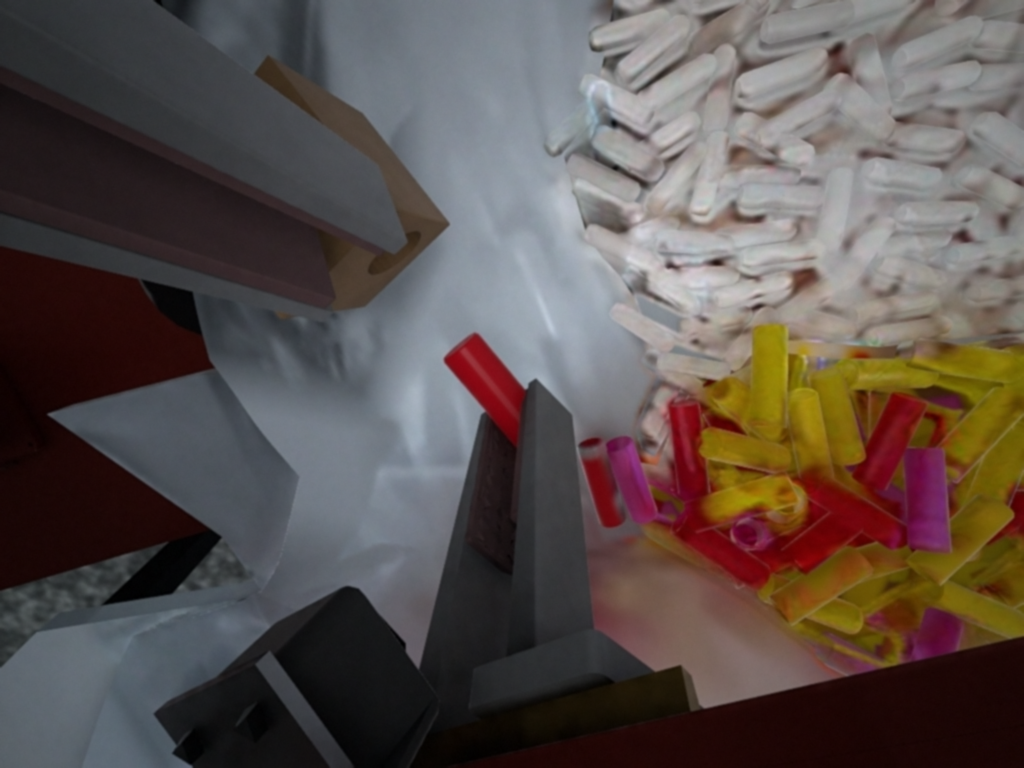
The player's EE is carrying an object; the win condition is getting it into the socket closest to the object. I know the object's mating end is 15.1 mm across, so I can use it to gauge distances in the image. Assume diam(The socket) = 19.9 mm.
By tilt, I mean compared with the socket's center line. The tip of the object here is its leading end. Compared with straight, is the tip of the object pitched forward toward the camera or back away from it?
The tip is pitched forward toward the camera.
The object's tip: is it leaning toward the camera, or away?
toward
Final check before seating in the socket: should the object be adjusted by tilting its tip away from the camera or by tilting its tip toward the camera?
It should be adjusted by tilting its tip 11° away from the camera.
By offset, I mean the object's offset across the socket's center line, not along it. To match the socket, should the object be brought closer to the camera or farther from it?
Closer
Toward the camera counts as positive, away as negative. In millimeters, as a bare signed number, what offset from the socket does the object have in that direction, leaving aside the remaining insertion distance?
-9
